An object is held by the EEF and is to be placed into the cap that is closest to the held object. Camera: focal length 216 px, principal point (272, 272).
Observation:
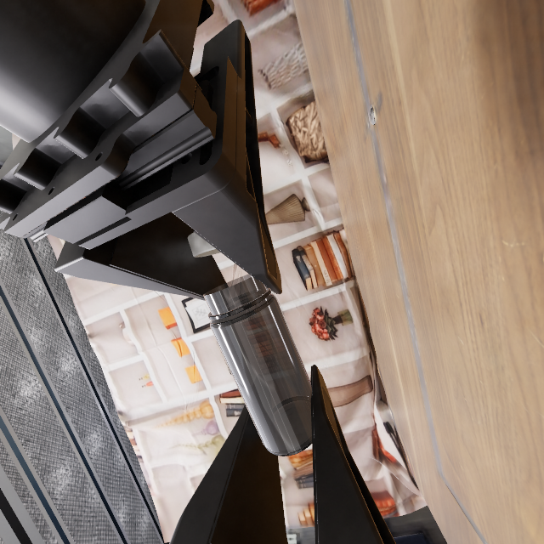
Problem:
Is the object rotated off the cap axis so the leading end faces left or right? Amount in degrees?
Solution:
6° left

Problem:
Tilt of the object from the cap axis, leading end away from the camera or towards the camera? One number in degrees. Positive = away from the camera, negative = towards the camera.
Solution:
-1

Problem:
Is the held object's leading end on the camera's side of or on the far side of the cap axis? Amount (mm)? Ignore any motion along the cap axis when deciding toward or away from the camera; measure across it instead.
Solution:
Unclear from this view: somewhere between 29 mm to the camera's side and 2 mm to the camera's side. I'd look again from closer, or from another side.

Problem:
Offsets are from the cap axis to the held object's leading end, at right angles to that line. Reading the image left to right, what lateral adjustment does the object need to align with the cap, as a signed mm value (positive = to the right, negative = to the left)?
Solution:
+3 mm
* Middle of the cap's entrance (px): (226, 248)
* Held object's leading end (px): (231, 282)
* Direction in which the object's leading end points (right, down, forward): [-0.37, -0.92, -0.11]
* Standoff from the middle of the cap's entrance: 18 mm
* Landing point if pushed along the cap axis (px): (221, 248)
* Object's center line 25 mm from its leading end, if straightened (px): (246, 328)
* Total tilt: 6°
